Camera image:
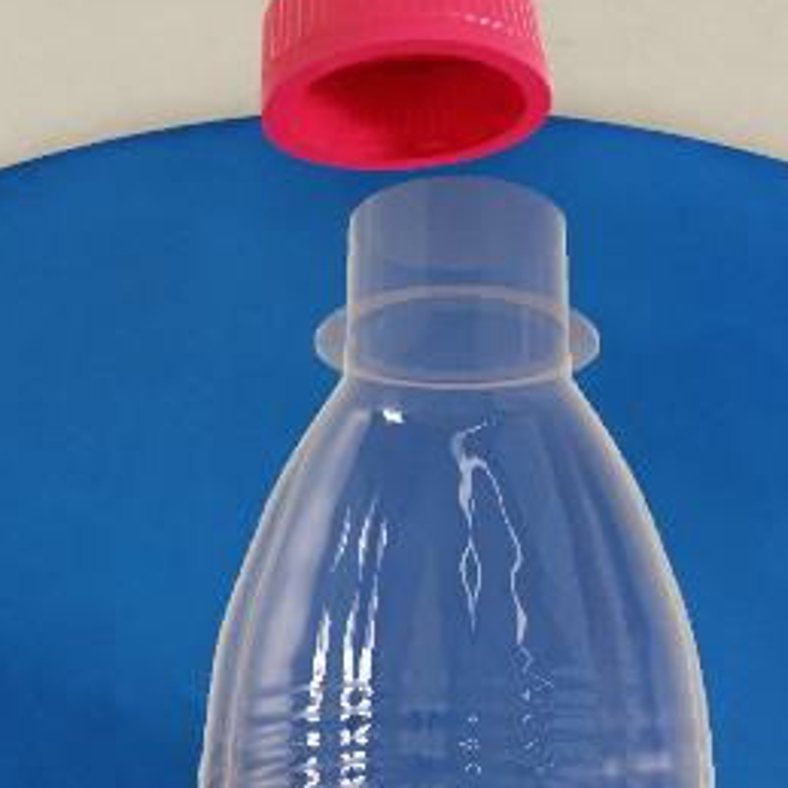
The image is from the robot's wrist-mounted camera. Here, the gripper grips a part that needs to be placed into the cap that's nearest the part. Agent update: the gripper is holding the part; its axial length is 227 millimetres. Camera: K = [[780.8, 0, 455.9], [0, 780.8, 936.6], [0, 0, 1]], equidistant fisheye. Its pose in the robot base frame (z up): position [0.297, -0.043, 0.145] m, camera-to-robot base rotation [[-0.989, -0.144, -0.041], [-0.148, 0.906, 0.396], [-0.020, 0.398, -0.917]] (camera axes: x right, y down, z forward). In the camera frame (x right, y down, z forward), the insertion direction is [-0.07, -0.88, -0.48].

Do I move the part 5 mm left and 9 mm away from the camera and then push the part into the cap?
No. That move goes the wrong way. Tilt the part's rear end 4° right and 6° away from the camera, pivoting on its leading end. Move the part 5 mm left and 9 mm toward the camera. Then guide it straight in.

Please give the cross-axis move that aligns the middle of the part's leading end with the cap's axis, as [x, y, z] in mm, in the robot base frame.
[4.2, 1.8, 9.3]

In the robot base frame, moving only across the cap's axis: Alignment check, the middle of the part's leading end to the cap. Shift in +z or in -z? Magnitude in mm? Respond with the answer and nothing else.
+z, 9 mm

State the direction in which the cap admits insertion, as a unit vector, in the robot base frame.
[0.22, -0.97, 0.09]

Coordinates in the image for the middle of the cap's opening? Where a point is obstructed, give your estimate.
(407, 112)

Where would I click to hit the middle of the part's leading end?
(457, 227)

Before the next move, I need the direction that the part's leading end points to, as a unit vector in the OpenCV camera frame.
[0.00, -0.93, -0.38]

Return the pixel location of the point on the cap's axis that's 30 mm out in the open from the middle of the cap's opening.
(425, 333)

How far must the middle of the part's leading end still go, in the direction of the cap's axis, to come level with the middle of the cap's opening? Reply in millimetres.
13 mm

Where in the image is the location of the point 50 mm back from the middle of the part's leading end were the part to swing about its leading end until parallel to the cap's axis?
(487, 611)

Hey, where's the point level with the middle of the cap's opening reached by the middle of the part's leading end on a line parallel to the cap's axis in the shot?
(449, 144)
